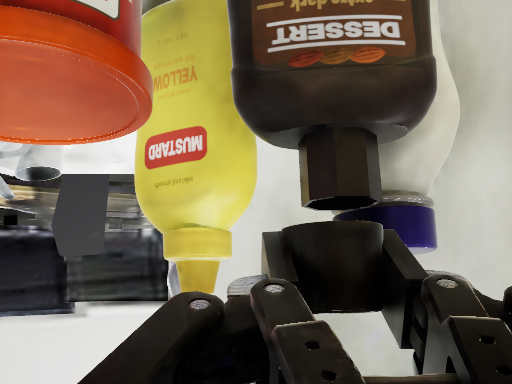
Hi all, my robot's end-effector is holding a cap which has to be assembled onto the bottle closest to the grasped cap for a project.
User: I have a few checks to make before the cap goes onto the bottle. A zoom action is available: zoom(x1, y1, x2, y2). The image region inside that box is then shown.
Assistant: zoom(200, 130, 420, 350)
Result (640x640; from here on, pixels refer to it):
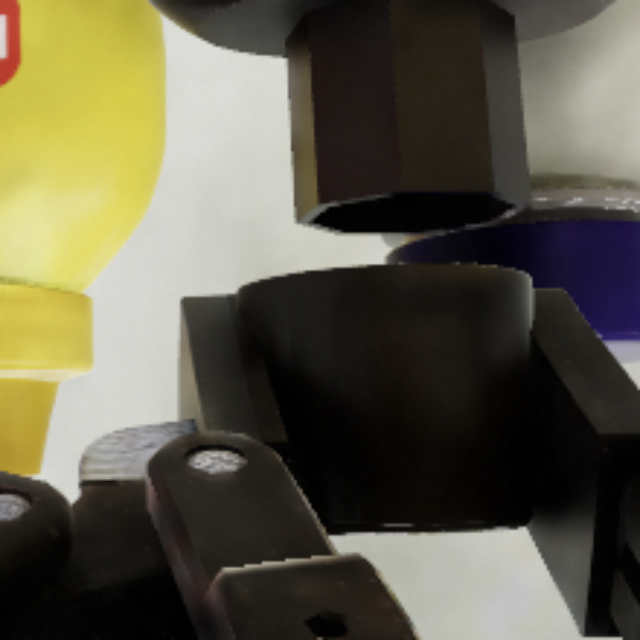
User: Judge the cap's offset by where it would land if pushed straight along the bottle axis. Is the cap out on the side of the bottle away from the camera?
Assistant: No
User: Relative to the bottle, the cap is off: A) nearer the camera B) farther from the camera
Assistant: A
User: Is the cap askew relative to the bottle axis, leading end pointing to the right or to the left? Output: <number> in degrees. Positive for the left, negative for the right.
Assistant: -0.5
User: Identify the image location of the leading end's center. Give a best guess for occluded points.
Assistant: [381, 285]
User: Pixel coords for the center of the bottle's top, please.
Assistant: [411, 214]
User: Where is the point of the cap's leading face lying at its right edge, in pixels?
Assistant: [531, 277]
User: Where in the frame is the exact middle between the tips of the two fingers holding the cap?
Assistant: [367, 373]
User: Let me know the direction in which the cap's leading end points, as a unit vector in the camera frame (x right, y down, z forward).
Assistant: [-0.03, -0.98, 0.21]
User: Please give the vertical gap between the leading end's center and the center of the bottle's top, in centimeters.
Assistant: 0.9
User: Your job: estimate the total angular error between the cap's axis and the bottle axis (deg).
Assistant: 1.0
